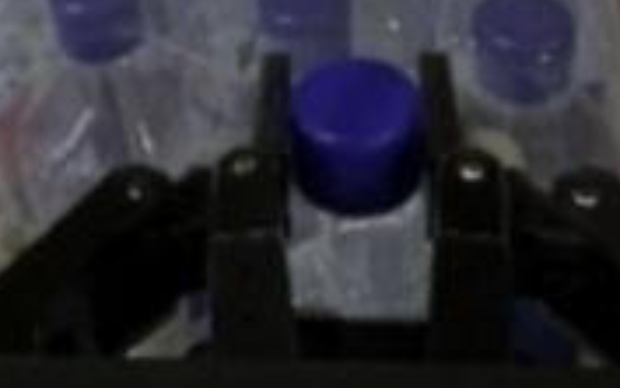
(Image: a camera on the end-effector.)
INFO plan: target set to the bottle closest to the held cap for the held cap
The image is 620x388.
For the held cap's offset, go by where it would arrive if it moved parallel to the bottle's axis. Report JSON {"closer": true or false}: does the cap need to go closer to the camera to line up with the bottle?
{"closer": true}
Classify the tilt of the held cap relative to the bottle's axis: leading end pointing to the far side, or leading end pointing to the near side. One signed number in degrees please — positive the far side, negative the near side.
-4
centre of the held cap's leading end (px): (358, 167)
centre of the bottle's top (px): (372, 199)
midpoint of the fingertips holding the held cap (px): (354, 88)
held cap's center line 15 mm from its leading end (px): (354, 113)
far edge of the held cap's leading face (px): (355, 121)
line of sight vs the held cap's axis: 46°
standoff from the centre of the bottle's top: 8 mm
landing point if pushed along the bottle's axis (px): (359, 192)
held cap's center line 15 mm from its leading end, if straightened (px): (354, 117)
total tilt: 4°
